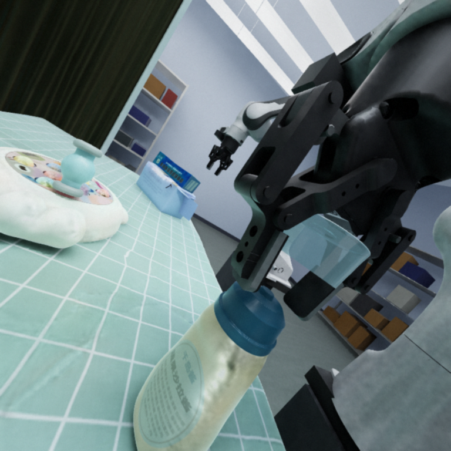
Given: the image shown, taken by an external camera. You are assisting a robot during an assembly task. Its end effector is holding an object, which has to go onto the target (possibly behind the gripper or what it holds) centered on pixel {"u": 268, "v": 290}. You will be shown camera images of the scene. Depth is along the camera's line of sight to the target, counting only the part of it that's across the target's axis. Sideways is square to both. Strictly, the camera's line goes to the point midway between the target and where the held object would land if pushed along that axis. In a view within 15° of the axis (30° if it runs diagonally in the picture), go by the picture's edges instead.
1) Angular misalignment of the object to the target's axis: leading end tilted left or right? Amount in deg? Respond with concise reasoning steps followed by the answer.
Leading end at (299, 262)
20 mm back along its center line: (318, 237)
If it were straight, that would be at (319, 237)
The difference has a component of 1.4 px left
At about 1.74 px/mm, that's 1.4 / 1.74 = 0.8 mm
Its back end leans asin(0.8 / 20) = 2° that way, so its leading end points right
Final answer: right, 2°
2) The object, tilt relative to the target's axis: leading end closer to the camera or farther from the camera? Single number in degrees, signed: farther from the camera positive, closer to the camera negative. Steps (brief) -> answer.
If it were straight, the object would be seen about 85° from end-on
It's seen about 90° from end-on
Its back end leans 90 - 85 = 5° farther from the camera, so its leading end points closer to the camera
Final answer: -5
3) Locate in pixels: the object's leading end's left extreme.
(268, 240)
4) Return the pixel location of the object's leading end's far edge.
(298, 262)
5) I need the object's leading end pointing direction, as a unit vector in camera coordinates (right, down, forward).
[-0.58, 0.81, 0.06]
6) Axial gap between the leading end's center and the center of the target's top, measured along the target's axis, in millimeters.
27.9 mm
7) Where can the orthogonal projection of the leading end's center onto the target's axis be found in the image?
(294, 258)
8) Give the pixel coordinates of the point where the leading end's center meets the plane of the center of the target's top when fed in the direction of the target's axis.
(272, 296)
